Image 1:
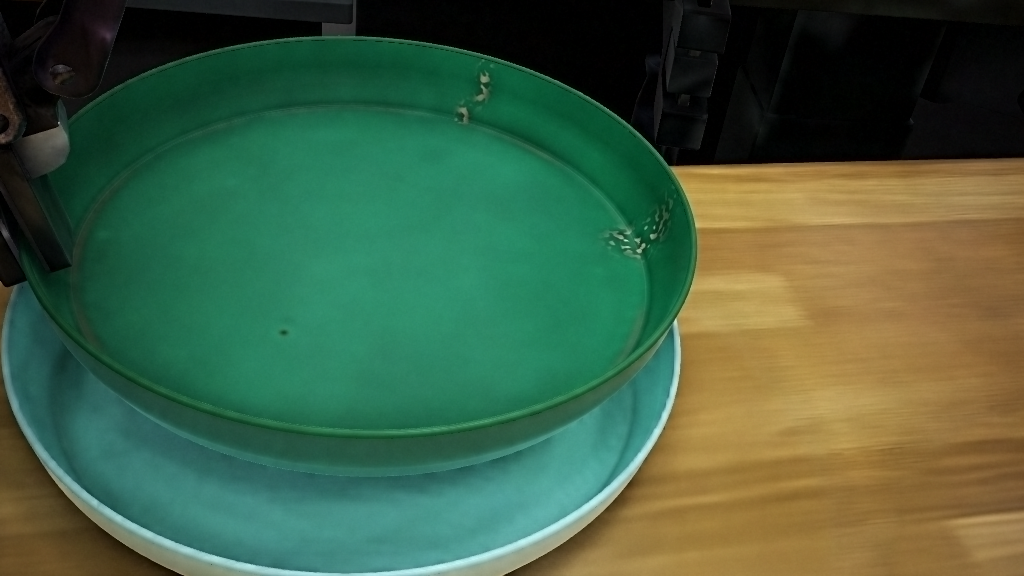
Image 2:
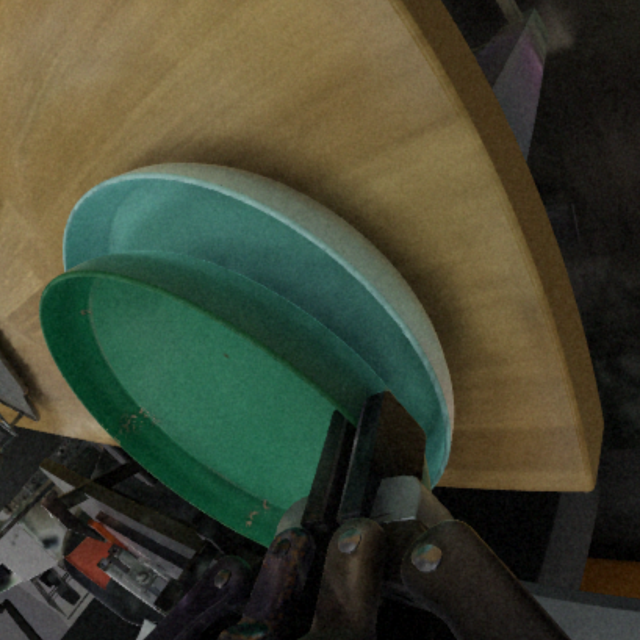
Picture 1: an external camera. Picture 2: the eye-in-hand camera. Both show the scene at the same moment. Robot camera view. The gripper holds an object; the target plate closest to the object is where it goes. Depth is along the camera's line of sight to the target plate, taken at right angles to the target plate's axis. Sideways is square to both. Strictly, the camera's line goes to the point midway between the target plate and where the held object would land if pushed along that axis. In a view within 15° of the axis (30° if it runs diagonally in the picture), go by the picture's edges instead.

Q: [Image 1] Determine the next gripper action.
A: Shift the object 3 mm to the left and 17 mm nearer to the camera. Then guide it straight in.
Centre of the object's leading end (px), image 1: [368, 258]
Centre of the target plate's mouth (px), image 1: [356, 301]
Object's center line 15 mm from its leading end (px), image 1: [369, 216]
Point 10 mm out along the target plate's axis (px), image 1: [356, 274]
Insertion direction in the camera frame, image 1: [-0.11, 0.76, 0.64]
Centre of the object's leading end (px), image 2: [238, 413]
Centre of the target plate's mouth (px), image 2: [225, 382]
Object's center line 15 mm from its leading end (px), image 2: [219, 440]
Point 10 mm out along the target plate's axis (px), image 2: [211, 399]
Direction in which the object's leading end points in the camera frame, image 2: [0.52, -0.67, 0.53]
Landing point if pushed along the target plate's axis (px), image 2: [241, 409]
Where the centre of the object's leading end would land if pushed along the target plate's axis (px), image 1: [367, 263]
